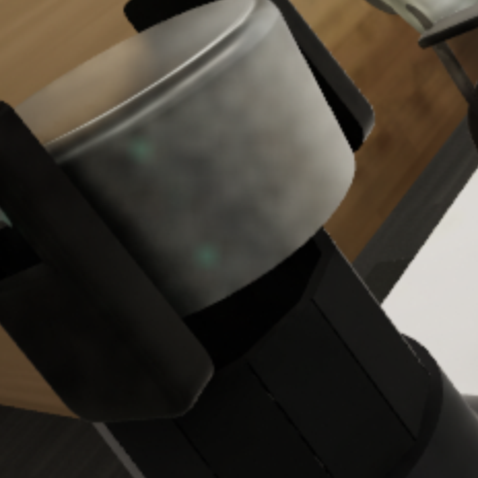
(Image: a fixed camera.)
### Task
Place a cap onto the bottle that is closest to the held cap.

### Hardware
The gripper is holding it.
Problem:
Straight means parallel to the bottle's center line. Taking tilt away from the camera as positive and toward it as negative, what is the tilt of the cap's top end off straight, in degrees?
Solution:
-6°

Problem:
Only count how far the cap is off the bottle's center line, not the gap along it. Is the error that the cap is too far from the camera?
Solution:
No

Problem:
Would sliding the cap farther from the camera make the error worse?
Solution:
No

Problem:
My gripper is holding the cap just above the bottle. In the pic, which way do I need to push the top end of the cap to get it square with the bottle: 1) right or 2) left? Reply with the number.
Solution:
2

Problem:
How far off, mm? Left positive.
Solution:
-5 mm
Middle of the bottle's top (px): (196, 310)
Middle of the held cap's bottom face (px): (178, 227)
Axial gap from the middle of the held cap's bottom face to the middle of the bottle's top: 12 mm
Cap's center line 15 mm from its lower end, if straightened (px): (115, 142)
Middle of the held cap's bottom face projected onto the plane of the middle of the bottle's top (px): (229, 295)
